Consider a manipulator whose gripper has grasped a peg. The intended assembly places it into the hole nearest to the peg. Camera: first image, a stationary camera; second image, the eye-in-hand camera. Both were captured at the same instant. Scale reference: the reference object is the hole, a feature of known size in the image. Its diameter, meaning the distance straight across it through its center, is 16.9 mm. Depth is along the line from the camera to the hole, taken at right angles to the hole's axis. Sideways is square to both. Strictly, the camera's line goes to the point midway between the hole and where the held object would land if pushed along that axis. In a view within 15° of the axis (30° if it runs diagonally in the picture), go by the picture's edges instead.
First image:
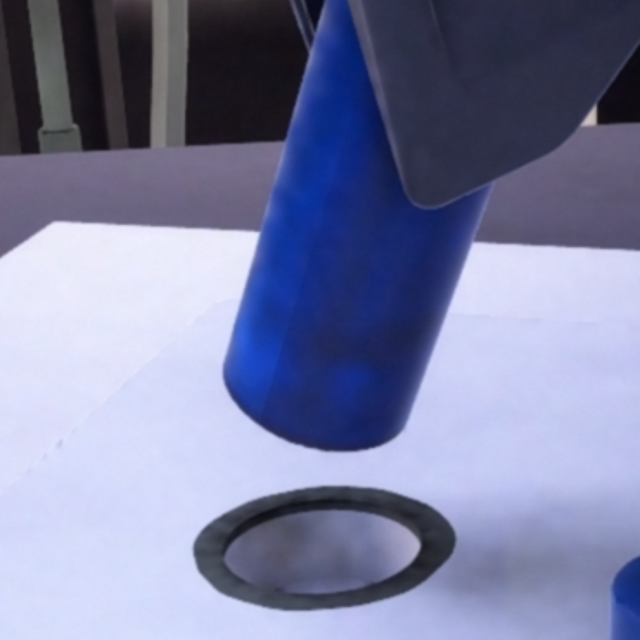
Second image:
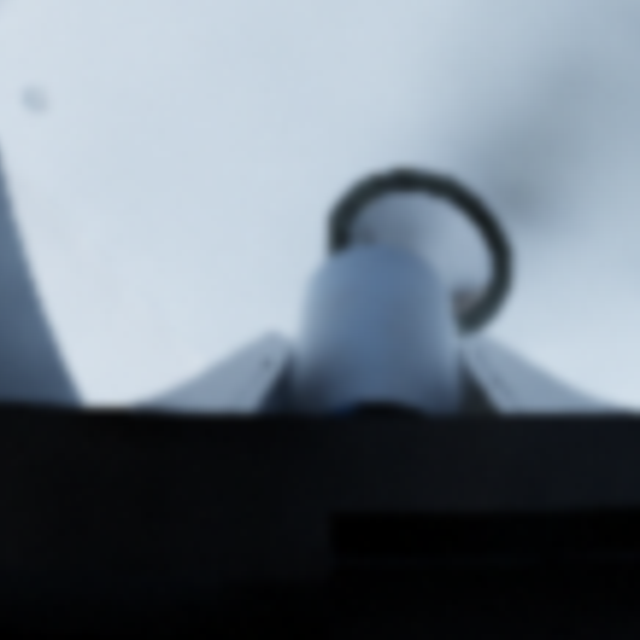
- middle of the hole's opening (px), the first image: (321, 544)
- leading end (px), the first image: (315, 392)
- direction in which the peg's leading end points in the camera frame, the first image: [-0.23, 0.78, 0.58]
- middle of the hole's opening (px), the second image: (417, 258)
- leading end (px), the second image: (376, 312)
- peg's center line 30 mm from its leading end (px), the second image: (375, 409)
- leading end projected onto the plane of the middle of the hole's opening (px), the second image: (419, 255)
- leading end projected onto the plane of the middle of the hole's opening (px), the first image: (326, 544)

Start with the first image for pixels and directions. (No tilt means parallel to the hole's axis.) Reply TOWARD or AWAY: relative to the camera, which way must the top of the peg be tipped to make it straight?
AWAY

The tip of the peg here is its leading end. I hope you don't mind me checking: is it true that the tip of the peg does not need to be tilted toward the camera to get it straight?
No

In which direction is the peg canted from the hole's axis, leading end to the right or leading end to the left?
left

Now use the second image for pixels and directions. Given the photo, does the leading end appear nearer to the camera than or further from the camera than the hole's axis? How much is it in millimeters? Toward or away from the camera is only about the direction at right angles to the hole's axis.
nearer, 0.4 mm

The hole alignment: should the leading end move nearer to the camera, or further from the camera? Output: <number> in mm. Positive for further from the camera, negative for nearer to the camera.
+0.4

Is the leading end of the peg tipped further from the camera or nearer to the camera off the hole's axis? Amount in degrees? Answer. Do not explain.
further, 21°

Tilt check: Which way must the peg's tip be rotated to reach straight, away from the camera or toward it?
The tip must be rotated 21° toward the camera.
